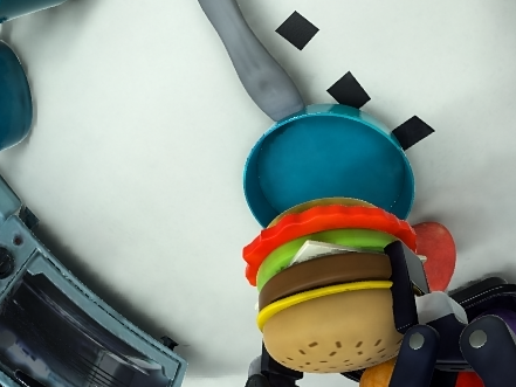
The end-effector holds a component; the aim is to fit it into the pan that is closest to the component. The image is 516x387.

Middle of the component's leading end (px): (326, 235)
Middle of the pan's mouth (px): (327, 195)
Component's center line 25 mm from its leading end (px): (334, 280)
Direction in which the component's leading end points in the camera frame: [-0.15, -0.75, 0.65]
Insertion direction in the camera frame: [0.07, -0.58, 0.81]
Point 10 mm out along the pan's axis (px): (325, 204)
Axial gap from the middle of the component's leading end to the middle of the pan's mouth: 55.8 mm
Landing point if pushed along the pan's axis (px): (333, 174)
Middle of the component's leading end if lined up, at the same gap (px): (318, 257)
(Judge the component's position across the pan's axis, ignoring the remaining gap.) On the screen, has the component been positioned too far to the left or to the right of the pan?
It has been positioned too far to the right.
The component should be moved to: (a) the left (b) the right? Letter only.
a
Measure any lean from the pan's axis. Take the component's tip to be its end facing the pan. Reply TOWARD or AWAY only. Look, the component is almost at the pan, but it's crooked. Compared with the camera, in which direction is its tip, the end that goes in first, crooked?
TOWARD
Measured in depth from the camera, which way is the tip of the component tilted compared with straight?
Toward the camera
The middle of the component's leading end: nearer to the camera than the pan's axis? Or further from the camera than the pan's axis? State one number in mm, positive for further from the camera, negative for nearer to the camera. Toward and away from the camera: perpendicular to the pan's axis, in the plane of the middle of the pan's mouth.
-16.4
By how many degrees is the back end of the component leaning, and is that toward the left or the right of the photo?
14°, toward the right.
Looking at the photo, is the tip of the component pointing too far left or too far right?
It's pointing too far left.
